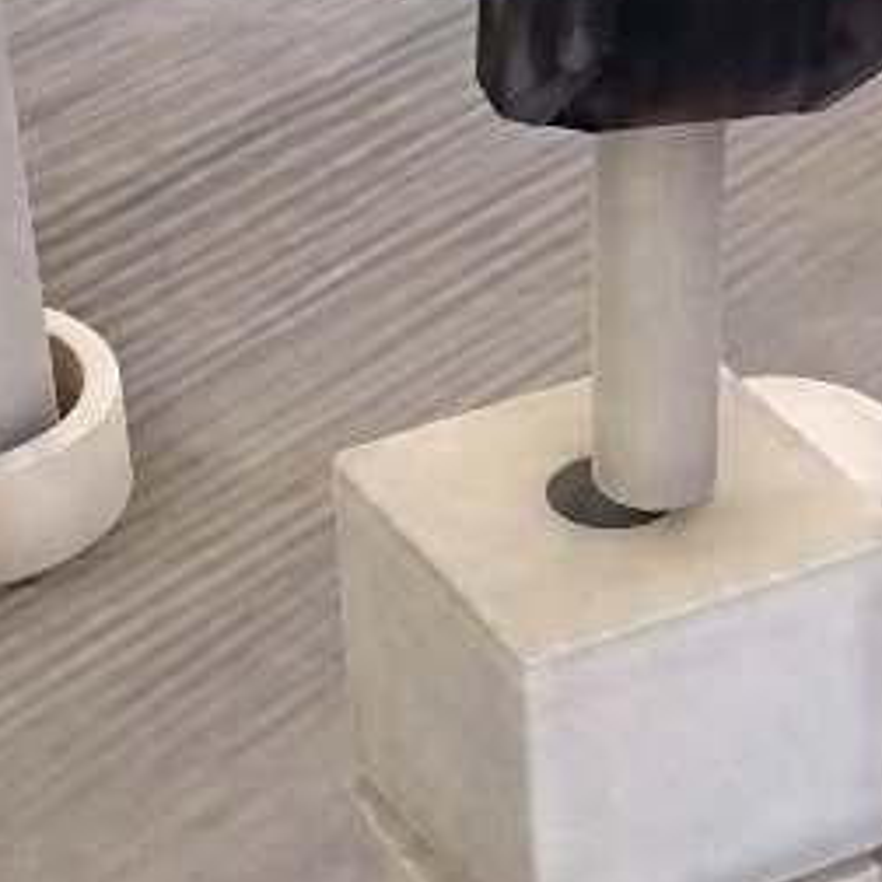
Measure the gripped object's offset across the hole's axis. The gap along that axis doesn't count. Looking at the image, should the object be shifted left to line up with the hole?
Yes
